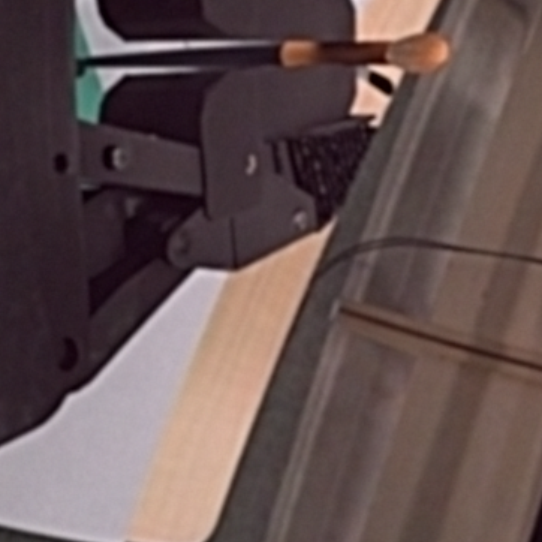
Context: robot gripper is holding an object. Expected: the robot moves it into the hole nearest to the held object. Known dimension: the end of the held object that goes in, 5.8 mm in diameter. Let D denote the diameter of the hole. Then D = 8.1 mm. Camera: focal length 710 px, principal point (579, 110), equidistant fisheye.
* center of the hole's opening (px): (78, 68)
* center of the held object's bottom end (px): (84, 62)
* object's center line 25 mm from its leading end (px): (120, 60)
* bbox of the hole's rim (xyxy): [70, 57, 86, 78]
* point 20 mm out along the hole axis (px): (104, 73)
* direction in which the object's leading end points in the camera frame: [-0.95, -0.02, 0.30]
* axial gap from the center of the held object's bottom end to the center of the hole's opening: 5.0 mm
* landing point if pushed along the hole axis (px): (78, 61)

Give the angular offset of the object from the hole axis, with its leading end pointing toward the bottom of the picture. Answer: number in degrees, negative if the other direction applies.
6

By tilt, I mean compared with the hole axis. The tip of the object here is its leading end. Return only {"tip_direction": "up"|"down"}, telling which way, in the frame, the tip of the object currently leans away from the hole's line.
{"tip_direction": "down"}

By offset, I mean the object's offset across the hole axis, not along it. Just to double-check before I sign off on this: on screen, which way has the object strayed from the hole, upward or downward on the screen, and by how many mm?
Upward, 2.5 mm
